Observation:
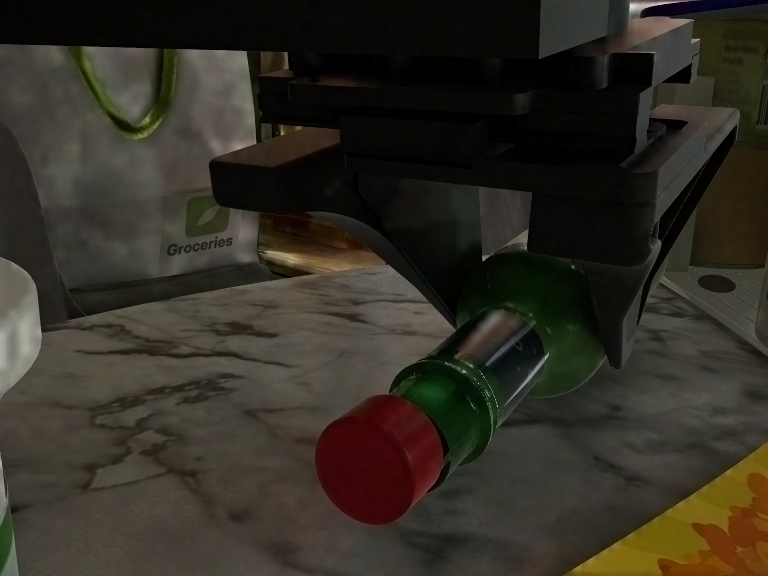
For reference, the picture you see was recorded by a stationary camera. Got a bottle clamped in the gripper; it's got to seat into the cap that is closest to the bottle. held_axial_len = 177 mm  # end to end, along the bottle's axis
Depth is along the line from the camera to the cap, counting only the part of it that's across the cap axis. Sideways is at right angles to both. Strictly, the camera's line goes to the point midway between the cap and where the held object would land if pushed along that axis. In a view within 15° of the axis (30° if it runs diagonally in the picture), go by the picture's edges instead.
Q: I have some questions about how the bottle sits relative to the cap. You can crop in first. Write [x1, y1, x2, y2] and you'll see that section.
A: [300, 286, 590, 576]
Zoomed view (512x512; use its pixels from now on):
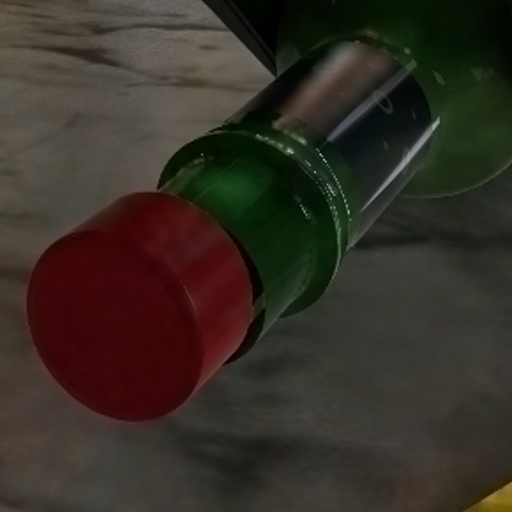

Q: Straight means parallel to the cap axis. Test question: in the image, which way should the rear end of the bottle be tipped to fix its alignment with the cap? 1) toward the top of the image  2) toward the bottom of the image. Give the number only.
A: 2

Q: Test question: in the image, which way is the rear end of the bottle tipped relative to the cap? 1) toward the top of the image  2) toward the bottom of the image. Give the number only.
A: 1

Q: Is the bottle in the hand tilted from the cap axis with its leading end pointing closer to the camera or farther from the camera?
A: Farther

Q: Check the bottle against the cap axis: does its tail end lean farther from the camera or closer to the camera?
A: Closer

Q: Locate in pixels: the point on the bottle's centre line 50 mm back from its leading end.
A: [335, 136]

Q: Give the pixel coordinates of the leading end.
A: [183, 286]

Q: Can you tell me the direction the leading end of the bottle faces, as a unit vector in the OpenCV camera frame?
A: [-0.49, 0.29, -0.82]

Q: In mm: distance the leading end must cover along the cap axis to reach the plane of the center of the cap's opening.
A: 4 mm

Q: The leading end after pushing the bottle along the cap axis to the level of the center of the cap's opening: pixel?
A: [169, 299]

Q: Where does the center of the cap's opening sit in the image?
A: [165, 282]

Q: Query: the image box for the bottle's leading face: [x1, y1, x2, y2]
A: [106, 203, 265, 366]
